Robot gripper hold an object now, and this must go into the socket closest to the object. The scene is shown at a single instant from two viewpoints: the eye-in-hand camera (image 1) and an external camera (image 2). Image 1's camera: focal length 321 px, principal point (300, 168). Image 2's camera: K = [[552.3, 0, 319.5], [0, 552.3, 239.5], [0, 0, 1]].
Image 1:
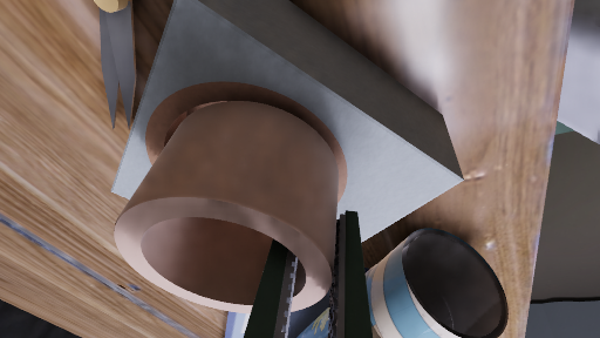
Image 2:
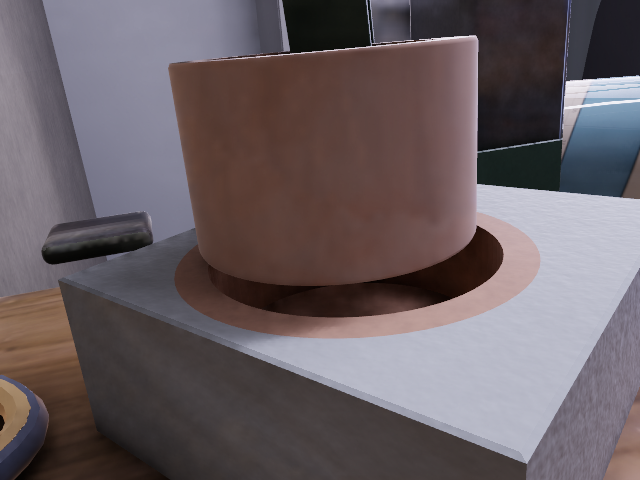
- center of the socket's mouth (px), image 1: (246, 172)
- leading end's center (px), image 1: (255, 172)
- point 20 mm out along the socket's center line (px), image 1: (235, 203)
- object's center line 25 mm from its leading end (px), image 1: (241, 214)
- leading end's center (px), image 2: (335, 229)
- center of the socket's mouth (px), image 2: (352, 249)
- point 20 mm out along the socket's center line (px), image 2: (348, 180)
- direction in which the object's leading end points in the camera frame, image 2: [0.09, 0.94, 0.33]
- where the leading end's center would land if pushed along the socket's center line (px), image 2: (336, 243)
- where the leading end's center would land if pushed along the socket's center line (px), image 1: (257, 166)
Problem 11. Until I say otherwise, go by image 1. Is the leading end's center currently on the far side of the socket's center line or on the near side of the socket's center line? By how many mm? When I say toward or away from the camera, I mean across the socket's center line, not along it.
6.5 mm to the near side
